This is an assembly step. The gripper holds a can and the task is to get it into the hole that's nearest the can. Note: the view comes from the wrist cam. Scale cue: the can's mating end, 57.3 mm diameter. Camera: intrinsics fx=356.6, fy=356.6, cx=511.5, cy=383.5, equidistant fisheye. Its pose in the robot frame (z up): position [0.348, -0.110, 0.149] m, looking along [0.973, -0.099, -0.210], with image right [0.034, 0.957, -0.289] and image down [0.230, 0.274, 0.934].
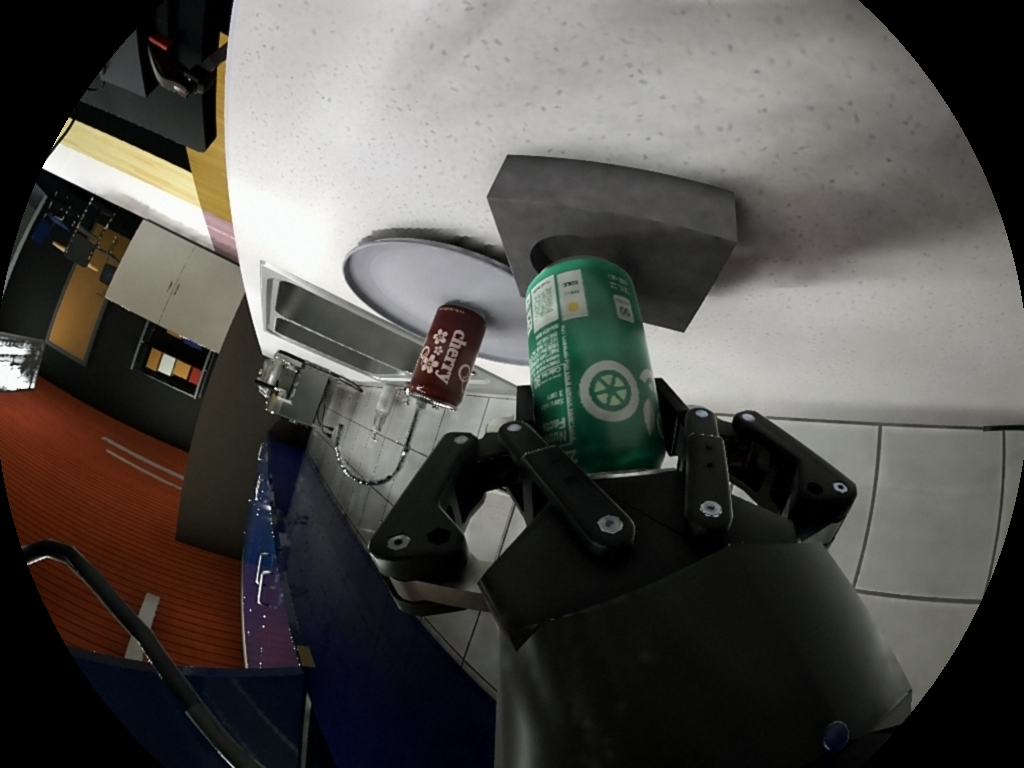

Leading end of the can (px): (578, 283)
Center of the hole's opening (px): (581, 269)
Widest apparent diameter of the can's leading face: 87 px
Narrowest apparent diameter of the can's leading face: 53 px
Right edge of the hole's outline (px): (631, 283)
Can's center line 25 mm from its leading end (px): (584, 322)
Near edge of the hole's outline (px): (588, 237)
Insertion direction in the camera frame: [0.29, -0.93, 0.21]
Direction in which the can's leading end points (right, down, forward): [-0.03, -0.93, 0.37]
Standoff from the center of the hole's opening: 10 mm
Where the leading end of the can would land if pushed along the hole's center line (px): (581, 269)
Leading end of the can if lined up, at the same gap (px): (577, 283)
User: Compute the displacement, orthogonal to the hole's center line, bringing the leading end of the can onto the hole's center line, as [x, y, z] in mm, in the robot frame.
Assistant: [0.3, -0.5, 0.0]
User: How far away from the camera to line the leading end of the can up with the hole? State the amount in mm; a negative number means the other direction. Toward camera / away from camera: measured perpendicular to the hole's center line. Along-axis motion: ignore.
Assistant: 0
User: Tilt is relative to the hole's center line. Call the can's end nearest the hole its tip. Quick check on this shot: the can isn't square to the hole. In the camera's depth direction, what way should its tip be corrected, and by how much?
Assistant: Toward the camera, 9°
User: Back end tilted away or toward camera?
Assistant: toward
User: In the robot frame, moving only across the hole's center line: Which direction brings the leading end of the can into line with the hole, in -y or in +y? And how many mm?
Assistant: 0 mm
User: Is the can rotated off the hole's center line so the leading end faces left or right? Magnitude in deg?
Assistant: 18° left
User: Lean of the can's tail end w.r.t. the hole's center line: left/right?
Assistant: Right
